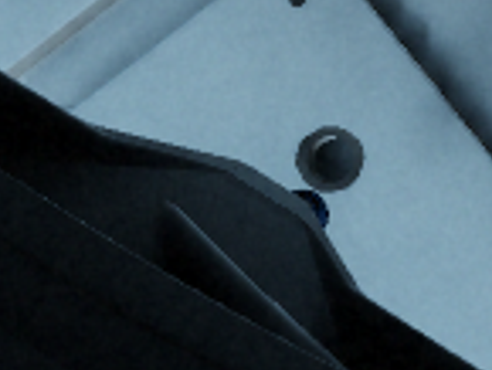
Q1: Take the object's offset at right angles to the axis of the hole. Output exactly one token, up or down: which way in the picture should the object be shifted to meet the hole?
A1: up
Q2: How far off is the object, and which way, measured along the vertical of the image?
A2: 9.0 mm toward the bottom
